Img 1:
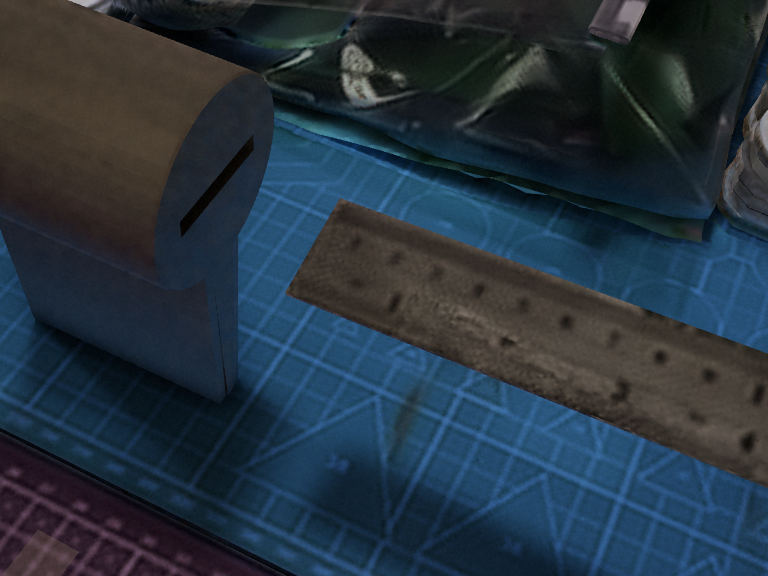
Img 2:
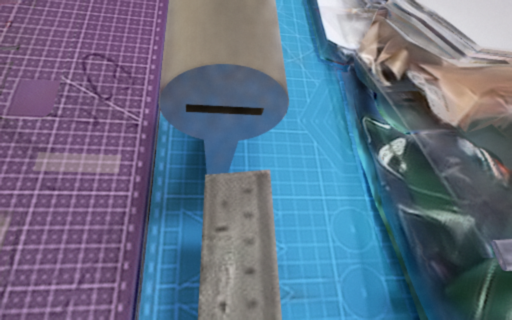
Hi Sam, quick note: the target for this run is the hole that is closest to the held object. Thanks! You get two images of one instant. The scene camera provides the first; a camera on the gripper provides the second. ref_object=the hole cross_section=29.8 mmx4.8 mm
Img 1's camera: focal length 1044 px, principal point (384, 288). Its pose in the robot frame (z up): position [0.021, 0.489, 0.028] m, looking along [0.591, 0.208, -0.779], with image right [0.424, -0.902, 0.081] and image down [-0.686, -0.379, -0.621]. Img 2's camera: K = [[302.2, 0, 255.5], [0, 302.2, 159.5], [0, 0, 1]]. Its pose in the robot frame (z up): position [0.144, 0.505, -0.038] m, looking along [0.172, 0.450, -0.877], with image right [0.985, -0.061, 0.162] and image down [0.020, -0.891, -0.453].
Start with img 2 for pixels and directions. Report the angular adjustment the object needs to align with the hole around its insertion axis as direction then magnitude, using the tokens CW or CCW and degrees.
CW 14
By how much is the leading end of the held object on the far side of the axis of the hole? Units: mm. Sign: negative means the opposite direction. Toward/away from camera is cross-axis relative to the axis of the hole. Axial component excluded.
14.7
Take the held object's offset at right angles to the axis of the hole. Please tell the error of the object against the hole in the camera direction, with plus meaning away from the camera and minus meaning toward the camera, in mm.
+14.7 mm
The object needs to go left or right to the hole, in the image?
Left
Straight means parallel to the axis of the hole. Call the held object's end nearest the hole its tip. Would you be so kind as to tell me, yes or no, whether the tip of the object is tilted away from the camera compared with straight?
Yes
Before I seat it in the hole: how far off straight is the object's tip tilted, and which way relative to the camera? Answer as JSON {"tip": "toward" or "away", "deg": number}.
{"tip": "away", "deg": 5}
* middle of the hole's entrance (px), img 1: (218, 184)
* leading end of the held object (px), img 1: (313, 245)
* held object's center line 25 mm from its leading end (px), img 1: (415, 284)
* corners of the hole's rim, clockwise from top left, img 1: (253, 133), (253, 149), (181, 237), (179, 222)
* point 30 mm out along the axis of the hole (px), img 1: (345, 236)
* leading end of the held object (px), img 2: (237, 172)
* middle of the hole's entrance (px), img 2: (225, 110)
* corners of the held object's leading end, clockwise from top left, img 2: (205, 174), (270, 169), (270, 170), (205, 176)
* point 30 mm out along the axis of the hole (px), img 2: (226, 181)
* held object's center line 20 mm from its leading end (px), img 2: (238, 220)
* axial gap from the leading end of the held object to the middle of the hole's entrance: 20.2 mm
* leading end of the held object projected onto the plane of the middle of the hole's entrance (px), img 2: (236, 130)
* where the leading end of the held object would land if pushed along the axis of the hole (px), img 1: (234, 212)
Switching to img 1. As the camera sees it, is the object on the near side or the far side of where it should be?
the far side
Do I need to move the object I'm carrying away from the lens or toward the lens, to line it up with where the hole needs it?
I need to move it toward the lens.
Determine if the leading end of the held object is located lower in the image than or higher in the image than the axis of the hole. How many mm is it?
4.4 mm lower
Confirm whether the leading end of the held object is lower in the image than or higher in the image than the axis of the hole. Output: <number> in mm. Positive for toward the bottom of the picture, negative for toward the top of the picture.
4.4
